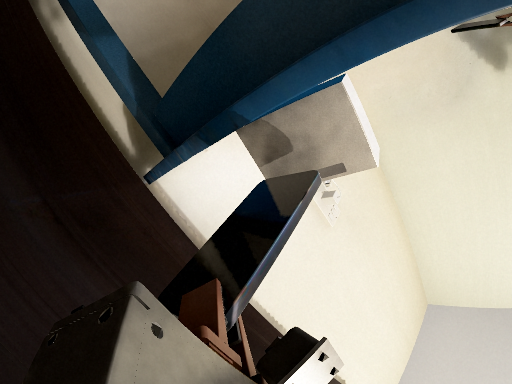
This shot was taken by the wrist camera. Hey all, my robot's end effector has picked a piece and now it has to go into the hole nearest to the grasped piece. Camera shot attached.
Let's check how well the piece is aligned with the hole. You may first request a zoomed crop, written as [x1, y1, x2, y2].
[170, 100, 370, 300]
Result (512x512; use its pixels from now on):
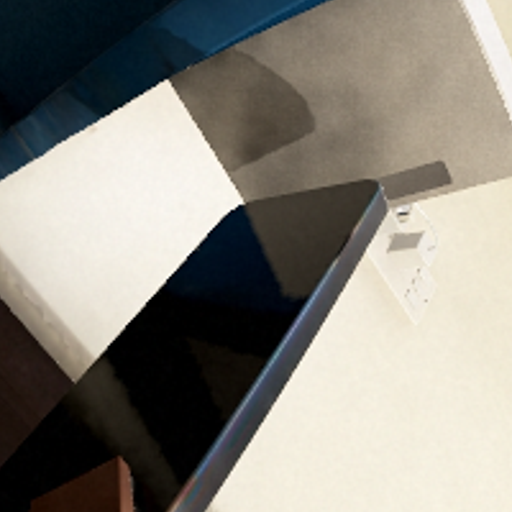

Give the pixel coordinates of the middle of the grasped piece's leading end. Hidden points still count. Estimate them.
[310, 200]

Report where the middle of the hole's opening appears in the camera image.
[364, 194]

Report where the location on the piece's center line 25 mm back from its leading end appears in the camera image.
[283, 236]

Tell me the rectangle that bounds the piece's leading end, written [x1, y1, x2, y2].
[244, 176, 384, 221]

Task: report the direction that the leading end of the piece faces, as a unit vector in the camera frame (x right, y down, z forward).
[0.50, -0.57, 0.65]

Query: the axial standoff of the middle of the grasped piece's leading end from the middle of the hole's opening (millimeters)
14

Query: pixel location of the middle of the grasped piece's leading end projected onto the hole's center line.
[355, 213]

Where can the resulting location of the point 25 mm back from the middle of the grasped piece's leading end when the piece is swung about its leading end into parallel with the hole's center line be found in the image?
[288, 237]

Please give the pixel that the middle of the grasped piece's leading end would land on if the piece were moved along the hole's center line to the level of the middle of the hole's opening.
[320, 182]

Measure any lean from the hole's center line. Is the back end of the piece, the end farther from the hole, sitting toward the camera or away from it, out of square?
Away from it

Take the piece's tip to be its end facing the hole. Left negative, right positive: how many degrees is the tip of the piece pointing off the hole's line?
5°

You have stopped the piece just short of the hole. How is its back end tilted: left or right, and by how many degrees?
Left, 5°
